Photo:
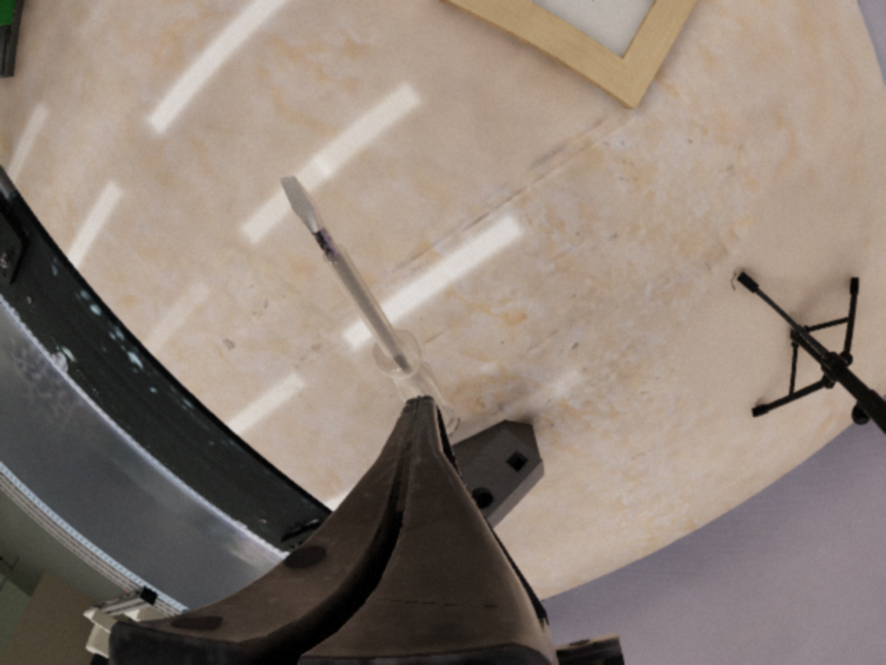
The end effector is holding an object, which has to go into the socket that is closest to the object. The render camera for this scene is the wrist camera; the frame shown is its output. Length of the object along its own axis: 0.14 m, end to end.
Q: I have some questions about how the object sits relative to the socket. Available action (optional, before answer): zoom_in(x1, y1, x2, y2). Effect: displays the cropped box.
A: zoom_in(340, 360, 570, 590)
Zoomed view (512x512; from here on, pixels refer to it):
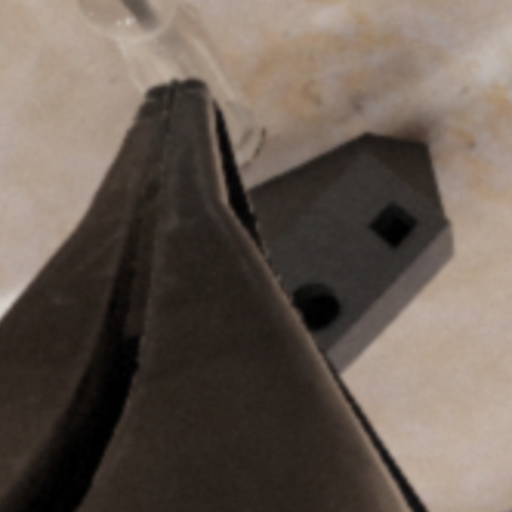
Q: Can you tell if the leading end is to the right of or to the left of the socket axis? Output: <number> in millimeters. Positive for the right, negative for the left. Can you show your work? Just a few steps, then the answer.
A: Leading end at (230, 143), socket at (314, 306)
Gap along the axis ≈ 122.1 mm
Pushed straight in, it lands at (323, 286)
Its miss has a component of 9.7 px to the right
Scale that way ≈ 3.23 px/mm
Offset = 9.7 / 3.23 = 3.0 mm
Answer: +3.0
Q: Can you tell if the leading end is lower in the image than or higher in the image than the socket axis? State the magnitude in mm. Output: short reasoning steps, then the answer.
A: Leading end at (230, 143), socket at (314, 306)
Gap along the axis ≈ 122.1 mm
Pushed straight in, it lands at (323, 286)
Its miss has a component of 19.6 px toward the top of the picture
Scale that way ≈ 3.11 px/mm
Offset = 19.6 / 3.11 = 6.3 mm
Answer: 6.3 mm higher
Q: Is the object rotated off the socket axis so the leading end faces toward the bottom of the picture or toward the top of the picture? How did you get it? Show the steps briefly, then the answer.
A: Leading end at (230, 143)
50 mm back along its center line: (167, 47)
If it were straight, that would be at (153, 21)
The difference has a component of 26.6 px toward the bottom of the picture
At about 5.82 px/mm, that's 26.6 / 5.82 = 4.6 mm
Its tail end leans asin(4.6 / 50) = 5° that way, so its leading end points toward the top of the picture
Answer: Up
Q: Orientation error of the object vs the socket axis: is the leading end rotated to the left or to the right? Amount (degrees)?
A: 2° left
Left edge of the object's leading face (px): (199, 145)
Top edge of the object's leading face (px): (230, 112)
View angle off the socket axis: 15°
